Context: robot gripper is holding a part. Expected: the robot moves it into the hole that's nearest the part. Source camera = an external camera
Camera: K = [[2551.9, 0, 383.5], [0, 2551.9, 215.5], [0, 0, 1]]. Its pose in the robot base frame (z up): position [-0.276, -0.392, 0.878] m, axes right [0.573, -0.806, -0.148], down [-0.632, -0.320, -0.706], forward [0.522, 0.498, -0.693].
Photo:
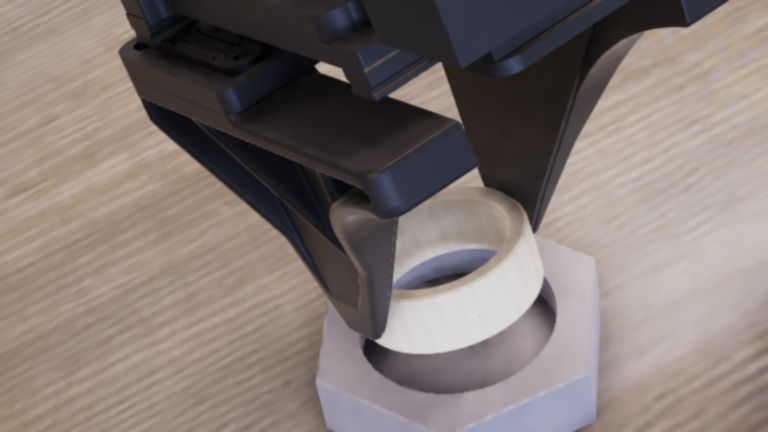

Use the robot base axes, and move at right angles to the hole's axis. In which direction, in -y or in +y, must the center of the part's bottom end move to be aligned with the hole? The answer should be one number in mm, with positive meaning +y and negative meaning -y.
0.0
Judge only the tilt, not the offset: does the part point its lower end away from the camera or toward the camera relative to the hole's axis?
Toward
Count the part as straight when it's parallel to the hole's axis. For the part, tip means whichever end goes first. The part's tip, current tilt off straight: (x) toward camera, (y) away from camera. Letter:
x
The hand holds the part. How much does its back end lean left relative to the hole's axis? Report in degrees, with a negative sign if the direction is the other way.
6
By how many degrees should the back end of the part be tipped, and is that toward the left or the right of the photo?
6°, toward the right.
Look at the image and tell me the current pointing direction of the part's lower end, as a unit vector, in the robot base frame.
[-0.07, -0.21, -0.98]
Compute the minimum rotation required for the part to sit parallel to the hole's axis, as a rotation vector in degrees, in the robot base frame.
[12, -4, 0]
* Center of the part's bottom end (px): (452,293)
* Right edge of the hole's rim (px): (555,299)
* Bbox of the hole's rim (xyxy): [358, 245, 556, 393]
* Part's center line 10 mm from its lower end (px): (440,258)
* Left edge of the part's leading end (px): (361,319)
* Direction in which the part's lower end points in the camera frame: [0.28, 0.80, 0.54]
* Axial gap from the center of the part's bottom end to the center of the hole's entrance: 7.8 mm
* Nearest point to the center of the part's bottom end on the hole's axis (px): (452,294)
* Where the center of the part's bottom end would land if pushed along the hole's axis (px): (456,317)
